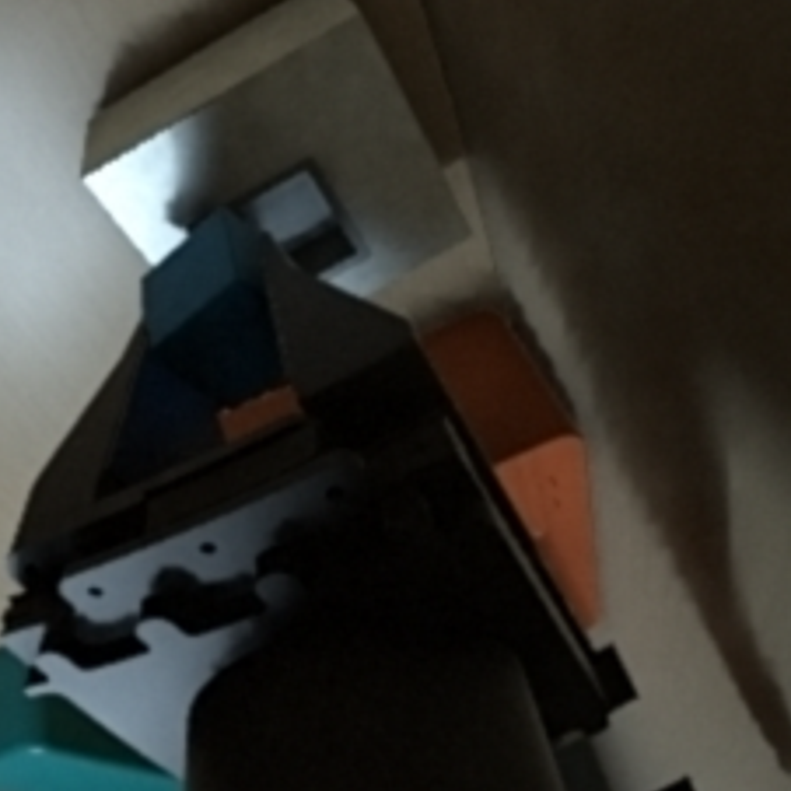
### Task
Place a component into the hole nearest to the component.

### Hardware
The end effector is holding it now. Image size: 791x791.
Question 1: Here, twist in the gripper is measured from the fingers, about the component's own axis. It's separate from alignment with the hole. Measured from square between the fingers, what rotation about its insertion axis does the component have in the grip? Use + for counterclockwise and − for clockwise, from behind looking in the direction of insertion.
14°

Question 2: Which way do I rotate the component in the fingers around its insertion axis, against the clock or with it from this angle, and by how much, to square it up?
With the clock, 14°

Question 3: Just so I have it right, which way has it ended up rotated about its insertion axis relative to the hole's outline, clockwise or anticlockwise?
Anticlockwise

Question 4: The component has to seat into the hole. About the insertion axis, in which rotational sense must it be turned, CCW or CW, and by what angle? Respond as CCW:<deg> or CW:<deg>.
CW:14

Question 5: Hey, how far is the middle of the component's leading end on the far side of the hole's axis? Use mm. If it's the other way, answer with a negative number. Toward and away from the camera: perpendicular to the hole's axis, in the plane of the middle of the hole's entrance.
-5.5

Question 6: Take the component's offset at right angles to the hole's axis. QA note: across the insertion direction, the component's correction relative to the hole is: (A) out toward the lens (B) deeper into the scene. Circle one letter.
B

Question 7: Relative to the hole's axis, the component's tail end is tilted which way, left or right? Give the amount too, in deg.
0°

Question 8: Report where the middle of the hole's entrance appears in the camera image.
(281, 242)

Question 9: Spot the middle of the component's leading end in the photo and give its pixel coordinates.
(220, 273)

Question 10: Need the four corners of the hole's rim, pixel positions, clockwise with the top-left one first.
(199, 230), (306, 170), (358, 253), (259, 307)

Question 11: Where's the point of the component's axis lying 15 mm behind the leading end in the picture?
(227, 310)

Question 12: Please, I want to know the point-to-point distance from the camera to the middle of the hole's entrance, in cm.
21.3 cm

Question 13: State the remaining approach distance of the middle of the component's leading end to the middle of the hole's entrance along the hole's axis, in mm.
14.7 mm

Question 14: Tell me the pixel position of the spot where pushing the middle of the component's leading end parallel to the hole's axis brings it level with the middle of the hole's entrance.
(215, 241)

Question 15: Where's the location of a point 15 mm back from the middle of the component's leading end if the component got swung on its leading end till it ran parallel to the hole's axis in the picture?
(226, 309)

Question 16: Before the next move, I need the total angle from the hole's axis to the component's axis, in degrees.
1
